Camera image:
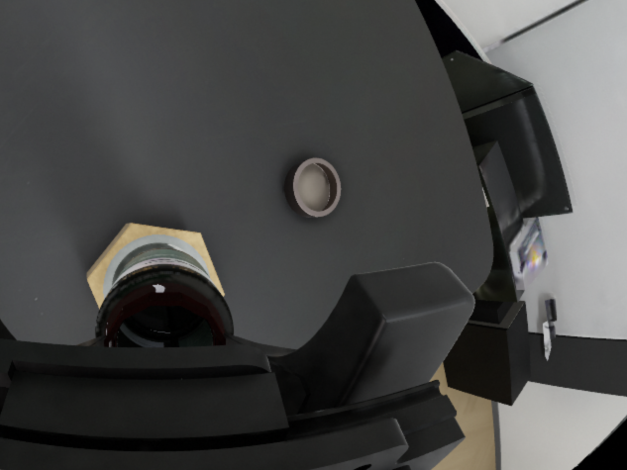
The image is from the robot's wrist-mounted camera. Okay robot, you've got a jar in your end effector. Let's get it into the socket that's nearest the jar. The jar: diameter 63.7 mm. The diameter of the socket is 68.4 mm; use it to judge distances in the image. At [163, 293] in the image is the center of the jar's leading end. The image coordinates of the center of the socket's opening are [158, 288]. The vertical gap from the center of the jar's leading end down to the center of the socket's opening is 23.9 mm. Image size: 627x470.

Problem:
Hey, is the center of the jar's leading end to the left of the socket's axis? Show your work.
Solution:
Leading end at [163, 293], socket at [158, 288]
Gap along the axis ≈ 23.9 mm
Pushed straight in, it lands at [156, 287]
Its miss has a component of 1.6 px to the left
Scale that way ≈ 1.34 px/mm
Offset = 1.6 / 1.34 = 1.2 mm
Final answer: yes
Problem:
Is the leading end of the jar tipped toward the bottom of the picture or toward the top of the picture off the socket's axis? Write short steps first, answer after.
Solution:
Leading end at [163, 293]
50 mm back along its center line: [164, 313]
If it were straight, that would be at [181, 307]
The difference has a component of 5.3 px toward the bottom of the picture
At about 1.75 px/mm, that's 5.3 / 1.75 = 3.0 mm
Its rear end leans asin(3.0 / 50) = 3° that way, so its leading end points toward the top of the picture
Final answer: up
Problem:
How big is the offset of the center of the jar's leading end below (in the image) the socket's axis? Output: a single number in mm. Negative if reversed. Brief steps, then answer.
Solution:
Leading end at [163, 293], socket at [158, 288]
Gap along the axis ≈ 23.9 mm
Pushed straight in, it lands at [156, 287]
Its miss has a component of 0.8 px toward the top of the picture
Scale that way ≈ 1.32 px/mm
Offset = 0.8 / 1.32 = 0.6 mm
Final answer: -0.6
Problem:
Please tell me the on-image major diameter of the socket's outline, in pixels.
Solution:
92 px
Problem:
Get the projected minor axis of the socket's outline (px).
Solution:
89 px
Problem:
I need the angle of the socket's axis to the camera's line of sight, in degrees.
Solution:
14 deg
